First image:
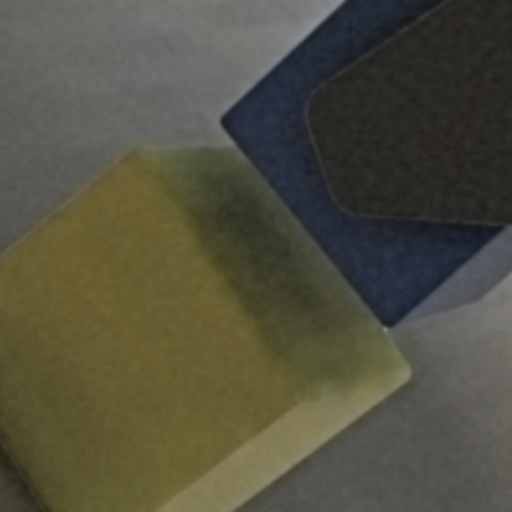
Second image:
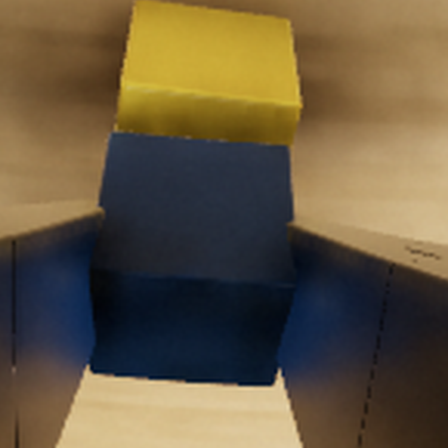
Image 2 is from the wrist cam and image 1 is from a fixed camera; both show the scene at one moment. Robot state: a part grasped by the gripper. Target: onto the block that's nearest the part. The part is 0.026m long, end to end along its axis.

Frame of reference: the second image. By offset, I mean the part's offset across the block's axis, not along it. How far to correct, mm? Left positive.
-1 mm
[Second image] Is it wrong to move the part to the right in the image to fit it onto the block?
No
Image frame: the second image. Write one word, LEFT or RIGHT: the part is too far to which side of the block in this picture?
LEFT
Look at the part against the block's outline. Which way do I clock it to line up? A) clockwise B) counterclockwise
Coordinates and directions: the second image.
A
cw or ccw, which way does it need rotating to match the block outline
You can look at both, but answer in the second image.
cw
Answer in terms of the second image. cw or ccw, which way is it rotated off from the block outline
ccw
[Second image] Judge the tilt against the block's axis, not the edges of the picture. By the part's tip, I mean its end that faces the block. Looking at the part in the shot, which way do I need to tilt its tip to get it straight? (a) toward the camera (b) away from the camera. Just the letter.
b
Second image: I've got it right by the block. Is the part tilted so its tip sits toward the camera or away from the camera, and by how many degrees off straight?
Tip toward the camera, 4°
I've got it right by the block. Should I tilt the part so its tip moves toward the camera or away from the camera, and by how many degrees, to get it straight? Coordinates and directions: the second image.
Tip away from the camera, 4°
